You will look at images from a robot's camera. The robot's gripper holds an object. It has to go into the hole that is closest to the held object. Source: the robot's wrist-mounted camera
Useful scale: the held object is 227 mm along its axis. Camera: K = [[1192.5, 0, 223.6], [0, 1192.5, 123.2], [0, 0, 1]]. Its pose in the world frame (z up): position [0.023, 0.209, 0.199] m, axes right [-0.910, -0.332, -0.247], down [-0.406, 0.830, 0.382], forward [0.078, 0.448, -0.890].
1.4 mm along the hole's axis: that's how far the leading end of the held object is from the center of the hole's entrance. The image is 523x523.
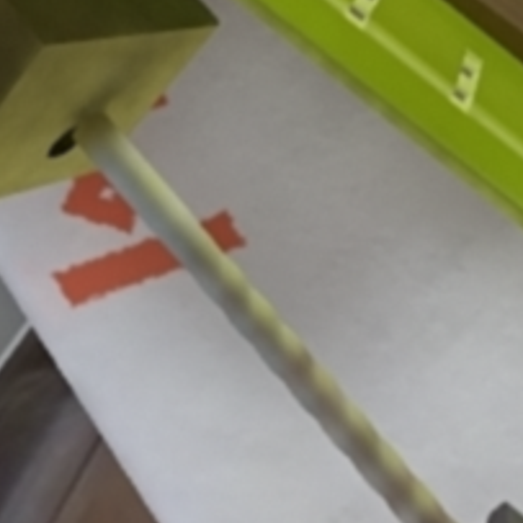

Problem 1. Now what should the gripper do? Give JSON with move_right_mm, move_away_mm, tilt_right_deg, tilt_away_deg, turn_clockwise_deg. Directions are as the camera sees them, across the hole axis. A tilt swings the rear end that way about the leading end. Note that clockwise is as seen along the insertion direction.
{"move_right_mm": -4.0, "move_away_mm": 5.1, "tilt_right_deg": 0, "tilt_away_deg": 0, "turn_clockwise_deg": 0}

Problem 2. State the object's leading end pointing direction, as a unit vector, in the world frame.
[0.90, -0.27, -0.34]

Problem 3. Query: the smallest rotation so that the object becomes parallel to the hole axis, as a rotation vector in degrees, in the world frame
[0, 1, 0]

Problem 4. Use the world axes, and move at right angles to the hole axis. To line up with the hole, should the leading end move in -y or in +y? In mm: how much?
6.1 mm +y

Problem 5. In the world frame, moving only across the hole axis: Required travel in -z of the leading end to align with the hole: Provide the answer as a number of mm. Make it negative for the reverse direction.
1.9
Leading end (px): (86, 122)
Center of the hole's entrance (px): (67, 141)
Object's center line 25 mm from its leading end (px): (194, 249)
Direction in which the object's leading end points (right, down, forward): [-0.64, -0.72, 0.25]
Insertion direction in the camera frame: [-0.64, -0.72, 0.26]
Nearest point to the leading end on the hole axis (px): (72, 148)
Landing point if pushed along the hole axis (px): (80, 116)
